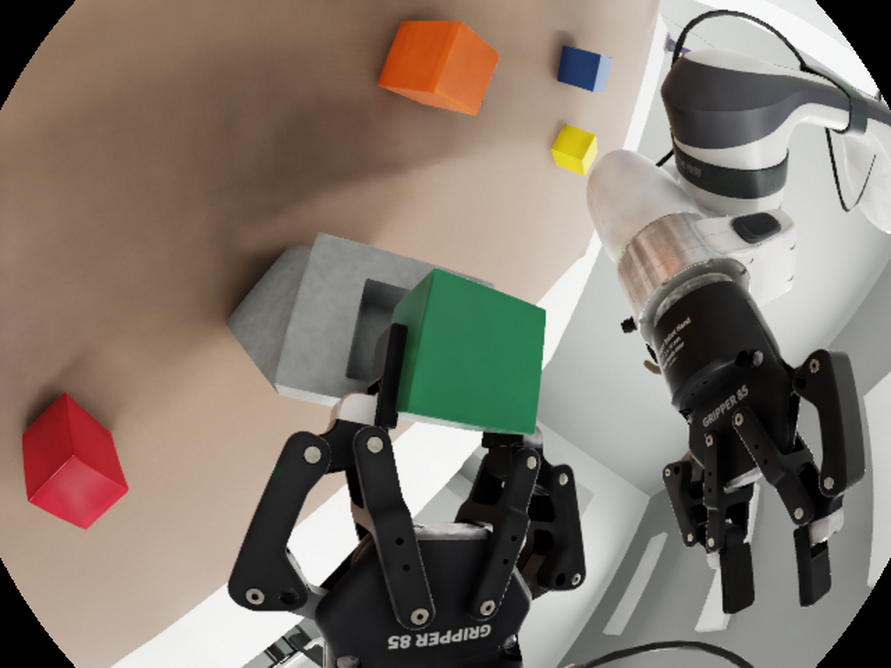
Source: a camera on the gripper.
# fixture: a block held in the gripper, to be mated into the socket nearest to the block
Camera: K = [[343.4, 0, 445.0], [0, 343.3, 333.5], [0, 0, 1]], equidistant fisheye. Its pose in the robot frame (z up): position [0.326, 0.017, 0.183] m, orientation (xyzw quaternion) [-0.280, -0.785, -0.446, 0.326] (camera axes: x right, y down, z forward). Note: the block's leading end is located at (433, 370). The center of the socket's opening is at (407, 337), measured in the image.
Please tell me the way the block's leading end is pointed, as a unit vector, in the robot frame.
[0.18, 0.82, -0.55]

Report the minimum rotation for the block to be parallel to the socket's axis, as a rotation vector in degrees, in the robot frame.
[5, -3, -3]

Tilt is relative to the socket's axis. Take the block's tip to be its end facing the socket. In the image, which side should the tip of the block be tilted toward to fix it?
Right

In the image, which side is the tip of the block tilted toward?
Left

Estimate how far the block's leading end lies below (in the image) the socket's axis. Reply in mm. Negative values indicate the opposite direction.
+16.5

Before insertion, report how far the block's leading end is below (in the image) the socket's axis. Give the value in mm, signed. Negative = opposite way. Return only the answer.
+16.5

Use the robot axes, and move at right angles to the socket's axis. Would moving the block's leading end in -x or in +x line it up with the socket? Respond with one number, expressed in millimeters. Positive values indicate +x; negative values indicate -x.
-6.2

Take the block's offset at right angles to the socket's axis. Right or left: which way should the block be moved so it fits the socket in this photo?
left

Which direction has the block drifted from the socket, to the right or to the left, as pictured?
It has drifted to the right.

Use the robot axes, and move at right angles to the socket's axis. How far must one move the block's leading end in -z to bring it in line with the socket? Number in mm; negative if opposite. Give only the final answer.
+17.3

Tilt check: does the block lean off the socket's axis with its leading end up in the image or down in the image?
Up

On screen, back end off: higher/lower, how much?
Lower, 6°

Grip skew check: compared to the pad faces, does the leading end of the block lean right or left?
Right

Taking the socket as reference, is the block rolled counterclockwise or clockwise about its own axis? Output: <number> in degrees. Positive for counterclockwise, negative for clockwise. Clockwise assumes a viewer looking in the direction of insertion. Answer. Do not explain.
-2

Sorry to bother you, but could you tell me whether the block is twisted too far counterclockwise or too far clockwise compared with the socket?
Clockwise

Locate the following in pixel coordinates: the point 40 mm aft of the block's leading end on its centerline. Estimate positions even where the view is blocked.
(475, 357)

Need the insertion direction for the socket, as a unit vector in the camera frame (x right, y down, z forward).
[-0.38, 0.31, 0.87]

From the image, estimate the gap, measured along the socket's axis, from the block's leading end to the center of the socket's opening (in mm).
5.6 mm

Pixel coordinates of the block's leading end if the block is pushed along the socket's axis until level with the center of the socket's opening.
(429, 373)

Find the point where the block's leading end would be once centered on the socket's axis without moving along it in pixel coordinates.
(410, 333)
